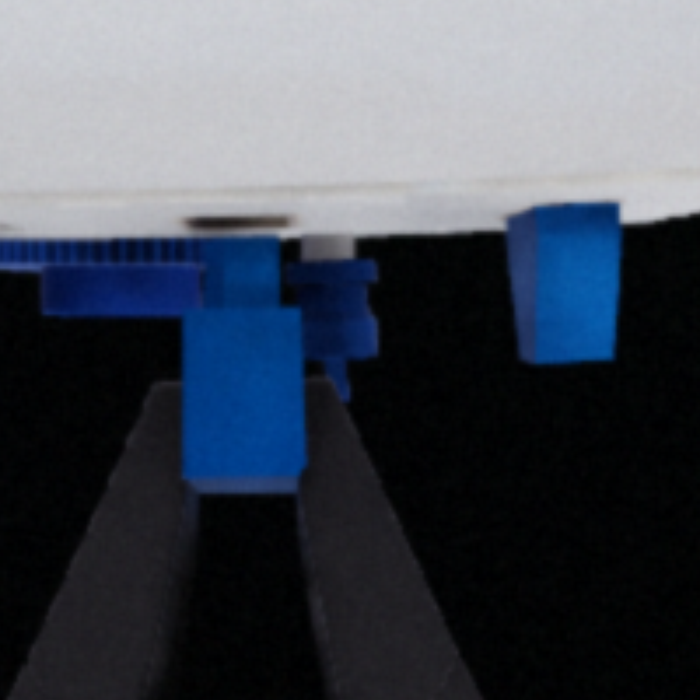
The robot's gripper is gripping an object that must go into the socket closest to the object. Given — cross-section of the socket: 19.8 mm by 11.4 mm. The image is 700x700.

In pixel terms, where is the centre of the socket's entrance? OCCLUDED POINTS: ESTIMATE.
[237, 223]
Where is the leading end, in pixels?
[241, 258]
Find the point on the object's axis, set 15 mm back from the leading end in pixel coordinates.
[243, 388]
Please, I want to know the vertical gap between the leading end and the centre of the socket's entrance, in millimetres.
4 mm
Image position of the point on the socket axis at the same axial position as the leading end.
[238, 258]
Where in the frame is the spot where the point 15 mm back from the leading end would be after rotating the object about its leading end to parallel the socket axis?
[243, 389]
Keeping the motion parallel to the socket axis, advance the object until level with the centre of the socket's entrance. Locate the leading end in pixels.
[240, 223]
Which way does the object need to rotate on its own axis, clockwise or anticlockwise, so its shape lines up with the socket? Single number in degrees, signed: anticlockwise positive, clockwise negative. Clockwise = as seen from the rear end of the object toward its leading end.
4
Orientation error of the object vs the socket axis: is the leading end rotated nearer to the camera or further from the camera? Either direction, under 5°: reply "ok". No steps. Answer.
further
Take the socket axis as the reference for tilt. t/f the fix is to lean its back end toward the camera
false
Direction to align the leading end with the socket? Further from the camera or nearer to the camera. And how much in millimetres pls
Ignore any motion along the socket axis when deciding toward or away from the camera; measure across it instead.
Can't tell exactly from this view: probably between 13 mm nearer and 10 mm further. A closer look or another angle would help.
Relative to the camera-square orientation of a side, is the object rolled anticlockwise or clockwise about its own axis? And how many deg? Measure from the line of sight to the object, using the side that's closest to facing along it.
clockwise, 1°
